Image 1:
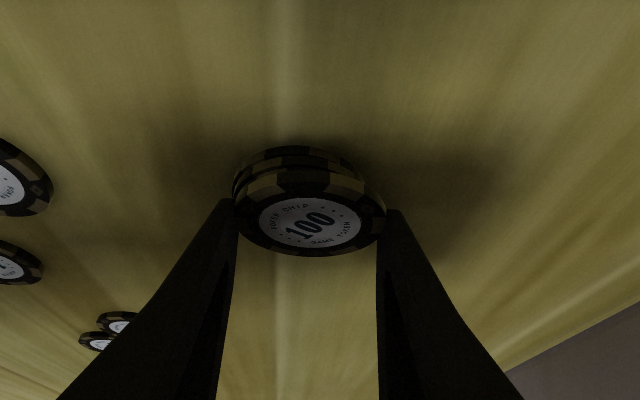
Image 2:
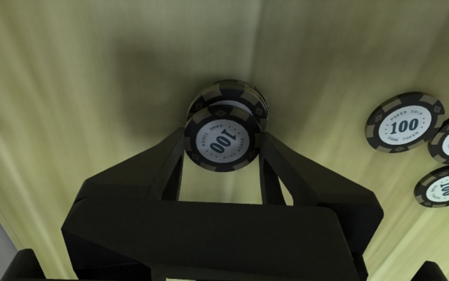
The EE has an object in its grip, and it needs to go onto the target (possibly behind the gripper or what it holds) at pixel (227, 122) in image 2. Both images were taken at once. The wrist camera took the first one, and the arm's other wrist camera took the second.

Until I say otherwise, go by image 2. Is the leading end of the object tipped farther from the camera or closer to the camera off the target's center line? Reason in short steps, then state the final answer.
Leading end at [222, 138]
10 mm back along its center line: [222, 150]
If it were straight, that would be at [222, 151]
The difference has a component of 1.4 px closer to the camera
At about 1.51 px/mm, that's 1.4 / 1.51 = 0.9 mm
Its back end leans asin(0.9 / 10) = 5° that way, so its leading end points farther from the camera
Answer: farther
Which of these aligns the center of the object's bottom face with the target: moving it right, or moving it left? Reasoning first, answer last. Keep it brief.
Leading end at [222, 138], target at [227, 122]
Gap along the axis ≈ 2.9 mm
Pushed straight on, it lands at [222, 134]
Its miss has a component of 4.8 px left
Scale that way ≈ 1.96 px/mm
Offset = 4.8 / 1.96 = 2.4 mm
Answer: right
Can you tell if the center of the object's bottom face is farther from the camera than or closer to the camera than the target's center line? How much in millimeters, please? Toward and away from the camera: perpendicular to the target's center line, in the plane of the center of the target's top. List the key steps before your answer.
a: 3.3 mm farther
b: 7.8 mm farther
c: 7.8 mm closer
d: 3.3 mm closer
Image 2: leading end at [222, 138], target at [227, 122]
Image 1: leading end at [310, 215], target at [303, 222]
Let g be the gap along the axis, d the offset away from image 2's camera, and s the offset to the right in image 2
s ≈ -2.4 mm
In image 2 it looks 7.9 mm out along the axis: 0.61 g + 0.79 d + 0.01 s = 7.9
In image 1 it looks -2.1 mm out along the axis: 0.82 g - 0.56 d + 0.05 s = -2.1
Solving: g = 2.9 mm, d = 7.8 mm
Answer: b
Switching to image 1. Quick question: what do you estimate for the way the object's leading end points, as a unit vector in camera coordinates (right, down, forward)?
[0.02, -0.84, 0.54]
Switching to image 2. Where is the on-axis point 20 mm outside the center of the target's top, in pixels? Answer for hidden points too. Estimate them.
[228, 149]
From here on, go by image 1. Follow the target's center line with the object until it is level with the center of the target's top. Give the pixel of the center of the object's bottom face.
[310, 206]
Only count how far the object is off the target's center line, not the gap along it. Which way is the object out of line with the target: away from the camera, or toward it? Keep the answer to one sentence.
It is out of line toward the camera.
